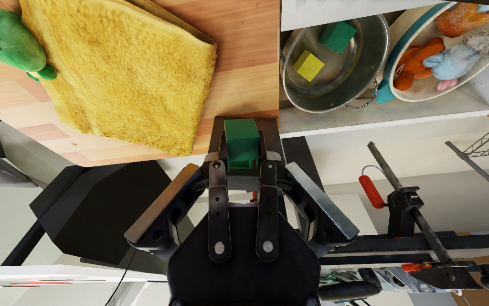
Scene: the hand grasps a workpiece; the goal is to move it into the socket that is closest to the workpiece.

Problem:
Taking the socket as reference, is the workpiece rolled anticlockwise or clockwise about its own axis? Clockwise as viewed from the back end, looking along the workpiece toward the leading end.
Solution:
anticlockwise
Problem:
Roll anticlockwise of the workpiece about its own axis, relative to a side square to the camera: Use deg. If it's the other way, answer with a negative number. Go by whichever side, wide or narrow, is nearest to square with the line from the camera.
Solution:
9
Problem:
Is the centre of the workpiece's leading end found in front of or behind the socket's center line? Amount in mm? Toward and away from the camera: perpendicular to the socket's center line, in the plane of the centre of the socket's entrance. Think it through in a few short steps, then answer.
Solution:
Leading end at (240, 150), socket at (236, 155)
Gap along the axis ≈ 16.0 mm
Pushed straight in, it lands at (240, 159)
Its miss has a component of 4.0 px toward the viewer
Scale that way ≈ 0.69 px/mm
Offset = 4.0 / 0.69 = 5.8 mm
Answer: in front, 5.8 mm
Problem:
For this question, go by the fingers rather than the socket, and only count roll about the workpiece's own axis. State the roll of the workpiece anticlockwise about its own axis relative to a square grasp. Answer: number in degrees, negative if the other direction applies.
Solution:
8
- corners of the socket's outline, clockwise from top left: (224, 145), (250, 145), (250, 167), (221, 166)
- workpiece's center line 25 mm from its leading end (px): (241, 131)
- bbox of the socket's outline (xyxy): [221, 145, 250, 167]
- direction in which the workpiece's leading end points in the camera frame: [-0.04, 0.69, 0.72]
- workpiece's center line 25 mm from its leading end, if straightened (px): (241, 132)
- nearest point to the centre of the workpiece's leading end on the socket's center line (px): (237, 146)
